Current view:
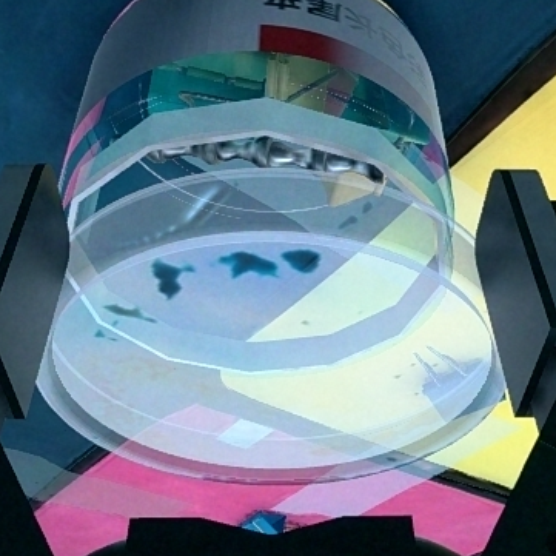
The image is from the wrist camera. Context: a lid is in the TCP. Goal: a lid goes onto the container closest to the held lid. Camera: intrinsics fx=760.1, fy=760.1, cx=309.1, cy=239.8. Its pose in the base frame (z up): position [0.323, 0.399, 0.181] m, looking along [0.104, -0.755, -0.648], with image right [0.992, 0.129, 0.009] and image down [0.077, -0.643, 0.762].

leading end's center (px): (275, 334)
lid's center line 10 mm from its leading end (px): (274, 372)
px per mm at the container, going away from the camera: 2.5
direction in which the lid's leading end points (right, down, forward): [-0.01, -0.75, 0.66]

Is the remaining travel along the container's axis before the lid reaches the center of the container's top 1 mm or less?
no
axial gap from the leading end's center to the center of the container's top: 20.2 mm
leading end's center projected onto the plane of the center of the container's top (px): (276, 264)

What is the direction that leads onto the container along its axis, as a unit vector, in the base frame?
[0.00, 0.00, -1.00]

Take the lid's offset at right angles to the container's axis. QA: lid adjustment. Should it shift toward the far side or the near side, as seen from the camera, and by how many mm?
Far side, 4.8 mm

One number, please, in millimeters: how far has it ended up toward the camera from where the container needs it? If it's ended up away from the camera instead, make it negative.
+4.8 mm

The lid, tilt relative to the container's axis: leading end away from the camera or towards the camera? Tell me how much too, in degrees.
away, 1 degree

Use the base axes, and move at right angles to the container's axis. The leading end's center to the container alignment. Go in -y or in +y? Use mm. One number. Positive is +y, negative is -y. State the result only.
-5.0

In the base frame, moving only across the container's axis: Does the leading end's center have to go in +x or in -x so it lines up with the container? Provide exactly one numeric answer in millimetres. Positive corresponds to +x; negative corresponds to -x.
-4.3

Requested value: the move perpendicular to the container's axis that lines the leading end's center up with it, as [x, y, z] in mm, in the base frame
[-4.3, -5.0, 0.0]
